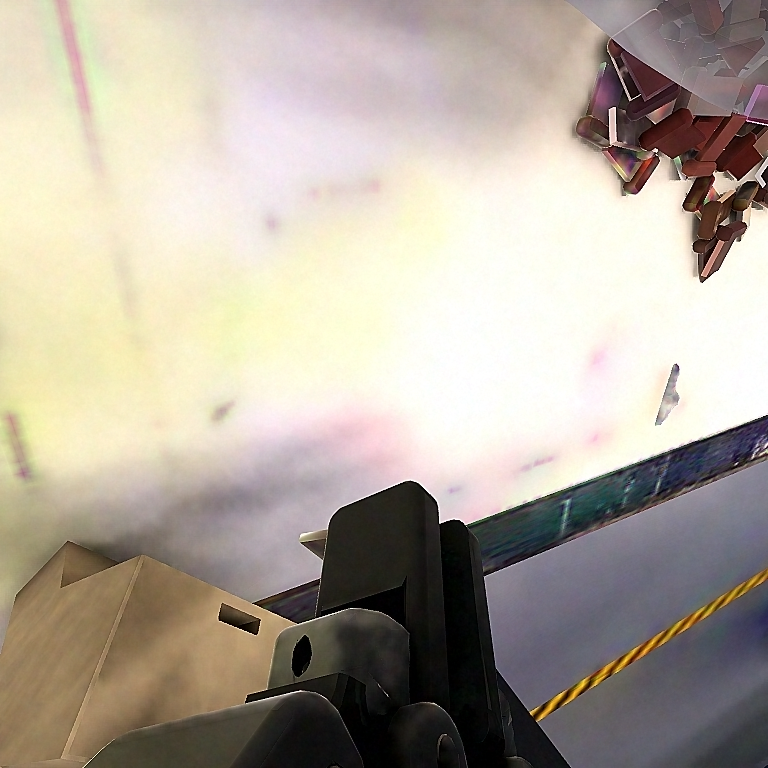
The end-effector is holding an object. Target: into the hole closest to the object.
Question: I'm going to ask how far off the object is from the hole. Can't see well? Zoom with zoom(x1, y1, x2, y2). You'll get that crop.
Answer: zoom(150, 480, 360, 690)
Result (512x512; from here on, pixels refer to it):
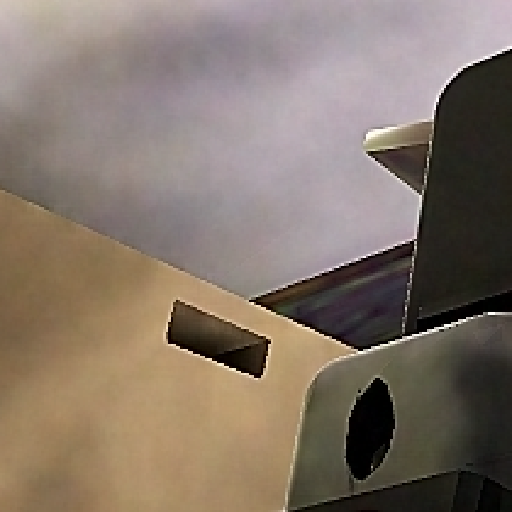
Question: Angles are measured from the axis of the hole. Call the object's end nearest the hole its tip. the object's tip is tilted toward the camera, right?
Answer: no
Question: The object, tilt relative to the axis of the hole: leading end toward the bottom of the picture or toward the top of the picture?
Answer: Up
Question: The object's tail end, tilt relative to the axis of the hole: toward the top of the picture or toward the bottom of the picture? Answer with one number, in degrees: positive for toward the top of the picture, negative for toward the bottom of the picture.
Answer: -7.9
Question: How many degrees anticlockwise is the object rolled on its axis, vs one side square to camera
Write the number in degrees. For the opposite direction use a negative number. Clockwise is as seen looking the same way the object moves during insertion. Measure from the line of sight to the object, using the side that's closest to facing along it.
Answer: -32.6
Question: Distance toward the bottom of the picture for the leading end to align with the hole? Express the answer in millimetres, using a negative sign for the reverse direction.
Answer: 9.7
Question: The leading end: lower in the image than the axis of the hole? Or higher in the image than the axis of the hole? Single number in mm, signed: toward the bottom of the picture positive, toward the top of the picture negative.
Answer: -9.7
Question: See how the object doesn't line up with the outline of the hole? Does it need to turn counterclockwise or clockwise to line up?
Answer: counterclockwise
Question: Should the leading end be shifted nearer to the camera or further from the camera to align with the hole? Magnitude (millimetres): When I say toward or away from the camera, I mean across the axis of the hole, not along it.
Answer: Nearer, 9.4 mm
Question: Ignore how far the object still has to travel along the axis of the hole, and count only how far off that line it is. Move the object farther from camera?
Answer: No
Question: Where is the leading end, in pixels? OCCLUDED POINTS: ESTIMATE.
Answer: [398, 167]
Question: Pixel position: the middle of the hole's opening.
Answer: [219, 340]
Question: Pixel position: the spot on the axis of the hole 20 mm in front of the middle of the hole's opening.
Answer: [386, 293]
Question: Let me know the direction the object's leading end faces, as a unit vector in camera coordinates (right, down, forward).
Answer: [-0.82, 0.28, 0.50]
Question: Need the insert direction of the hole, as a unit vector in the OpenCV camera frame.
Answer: [-0.81, 0.40, 0.42]
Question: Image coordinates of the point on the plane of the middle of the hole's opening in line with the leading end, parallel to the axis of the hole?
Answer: [273, 210]
